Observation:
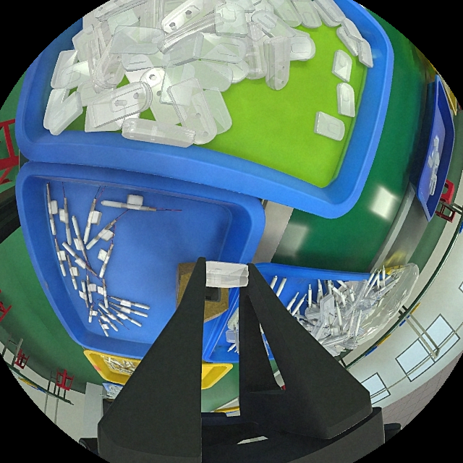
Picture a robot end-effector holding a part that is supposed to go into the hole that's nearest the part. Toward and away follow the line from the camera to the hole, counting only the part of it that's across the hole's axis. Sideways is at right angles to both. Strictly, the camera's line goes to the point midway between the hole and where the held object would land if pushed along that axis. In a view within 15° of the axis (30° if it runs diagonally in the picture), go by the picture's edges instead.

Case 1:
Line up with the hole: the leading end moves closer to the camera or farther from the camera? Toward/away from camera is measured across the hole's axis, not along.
closer
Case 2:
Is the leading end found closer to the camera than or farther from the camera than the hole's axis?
farther
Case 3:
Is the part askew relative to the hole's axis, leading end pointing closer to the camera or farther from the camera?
farther
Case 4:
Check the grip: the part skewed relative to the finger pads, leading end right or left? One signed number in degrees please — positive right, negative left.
0
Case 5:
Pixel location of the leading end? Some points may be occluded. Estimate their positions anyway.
[212, 279]
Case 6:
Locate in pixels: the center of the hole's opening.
[204, 292]
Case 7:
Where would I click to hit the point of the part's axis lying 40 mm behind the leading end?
[223, 275]
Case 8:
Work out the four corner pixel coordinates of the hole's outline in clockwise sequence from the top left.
[190, 283], [218, 287], [218, 300], [189, 297]
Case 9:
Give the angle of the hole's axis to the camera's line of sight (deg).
21°
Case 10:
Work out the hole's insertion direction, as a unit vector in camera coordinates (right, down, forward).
[-0.31, 0.60, 0.74]
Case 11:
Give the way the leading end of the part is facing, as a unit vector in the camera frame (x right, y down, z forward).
[-0.24, 0.32, 0.92]
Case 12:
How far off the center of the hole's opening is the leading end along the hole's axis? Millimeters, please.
22.1 mm
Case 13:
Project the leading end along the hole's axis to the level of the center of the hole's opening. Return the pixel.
[206, 290]
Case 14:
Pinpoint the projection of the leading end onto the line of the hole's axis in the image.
[210, 282]
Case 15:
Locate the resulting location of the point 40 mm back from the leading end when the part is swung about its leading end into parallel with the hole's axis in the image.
[230, 250]
